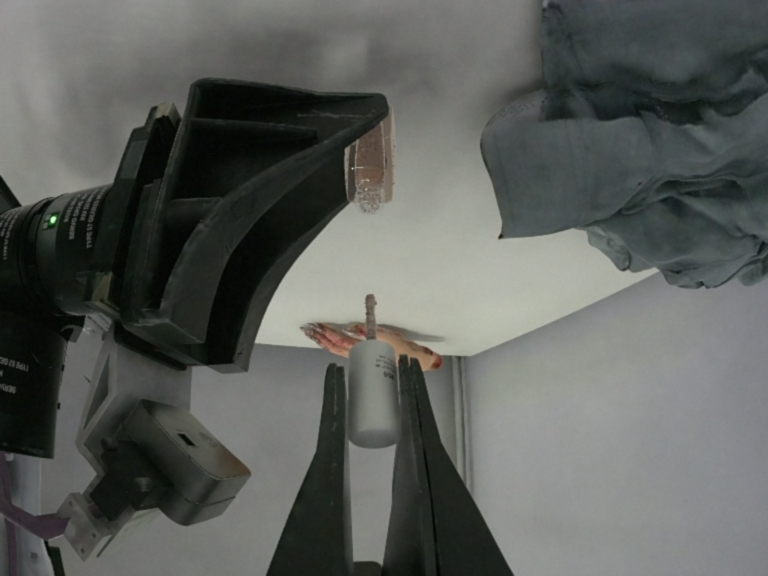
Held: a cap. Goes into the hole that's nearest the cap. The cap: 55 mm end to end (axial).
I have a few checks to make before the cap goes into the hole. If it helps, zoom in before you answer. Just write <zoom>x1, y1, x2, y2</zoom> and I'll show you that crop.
<zoom>230, 180, 480, 430</zoom>
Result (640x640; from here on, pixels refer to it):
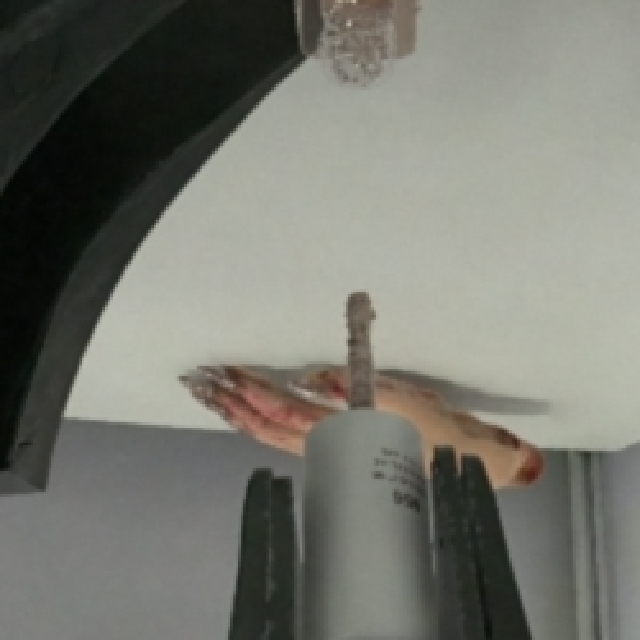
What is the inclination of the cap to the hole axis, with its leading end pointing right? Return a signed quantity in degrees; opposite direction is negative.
-1
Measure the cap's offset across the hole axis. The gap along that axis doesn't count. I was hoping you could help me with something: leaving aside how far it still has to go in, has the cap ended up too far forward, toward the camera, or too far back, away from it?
back
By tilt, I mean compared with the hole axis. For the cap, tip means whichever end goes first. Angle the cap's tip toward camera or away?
toward
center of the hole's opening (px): (357, 73)
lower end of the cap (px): (359, 295)
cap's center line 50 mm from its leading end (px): (370, 627)
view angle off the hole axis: 57 degrees
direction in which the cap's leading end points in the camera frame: [-0.05, -0.70, 0.71]
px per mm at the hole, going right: 6.6
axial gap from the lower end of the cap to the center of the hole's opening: 35.2 mm
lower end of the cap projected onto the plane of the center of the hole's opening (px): (357, 79)
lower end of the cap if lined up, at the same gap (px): (359, 291)
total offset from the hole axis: 1.8 mm
